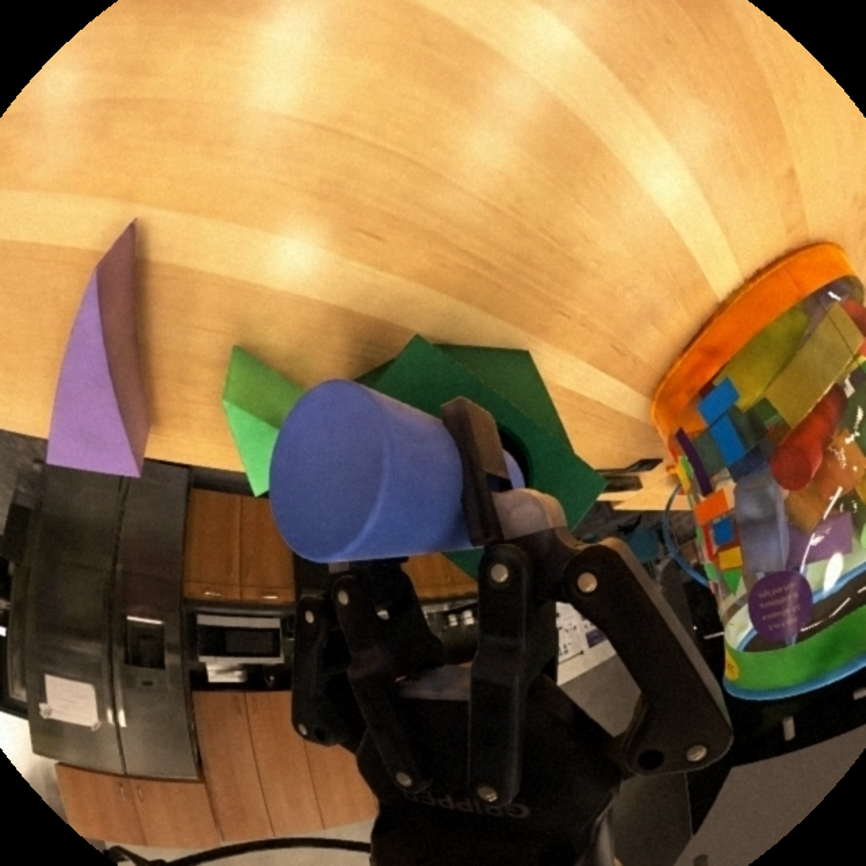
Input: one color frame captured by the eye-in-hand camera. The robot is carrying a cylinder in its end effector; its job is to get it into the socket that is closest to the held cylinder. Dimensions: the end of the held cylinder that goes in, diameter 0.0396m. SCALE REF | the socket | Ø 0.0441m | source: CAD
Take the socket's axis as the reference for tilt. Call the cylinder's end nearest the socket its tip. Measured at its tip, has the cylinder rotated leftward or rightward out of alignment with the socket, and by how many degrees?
Rightward, 25°

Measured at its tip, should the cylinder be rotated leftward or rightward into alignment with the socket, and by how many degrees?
Leftward, 25°

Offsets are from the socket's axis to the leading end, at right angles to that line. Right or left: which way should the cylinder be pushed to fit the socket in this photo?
It should be pushed to the right.

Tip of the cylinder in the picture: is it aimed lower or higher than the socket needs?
lower

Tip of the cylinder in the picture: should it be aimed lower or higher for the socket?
higher

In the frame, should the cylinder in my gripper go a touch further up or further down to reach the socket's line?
up

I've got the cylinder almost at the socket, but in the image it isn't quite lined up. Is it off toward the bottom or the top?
bottom

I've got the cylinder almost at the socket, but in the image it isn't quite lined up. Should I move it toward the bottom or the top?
top
